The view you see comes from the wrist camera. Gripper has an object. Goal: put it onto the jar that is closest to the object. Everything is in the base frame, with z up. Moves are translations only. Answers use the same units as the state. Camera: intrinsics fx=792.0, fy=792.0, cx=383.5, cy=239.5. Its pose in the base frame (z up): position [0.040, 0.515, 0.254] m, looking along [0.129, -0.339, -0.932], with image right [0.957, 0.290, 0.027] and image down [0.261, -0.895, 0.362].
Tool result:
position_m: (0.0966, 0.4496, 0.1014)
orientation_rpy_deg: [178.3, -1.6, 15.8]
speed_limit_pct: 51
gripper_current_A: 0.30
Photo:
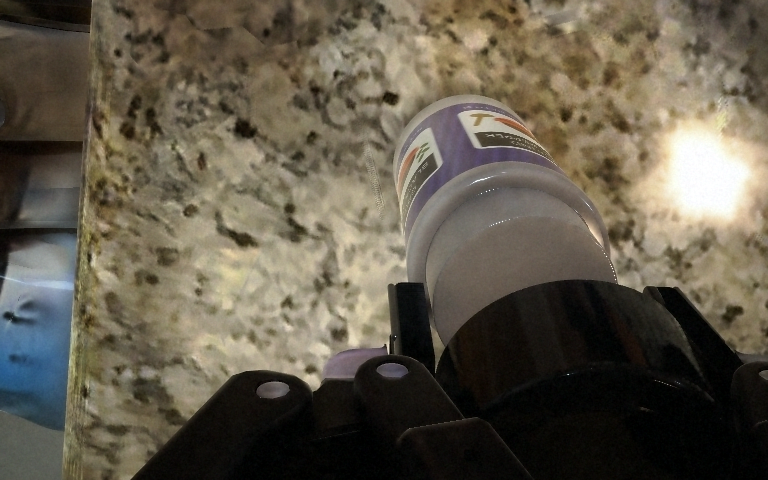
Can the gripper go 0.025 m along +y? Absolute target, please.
(0.0966, 0.4746, 0.1014)
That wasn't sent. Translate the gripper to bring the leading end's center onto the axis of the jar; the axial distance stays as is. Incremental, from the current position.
(-0.0015, 0.0016, 0.0000)
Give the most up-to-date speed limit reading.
51%
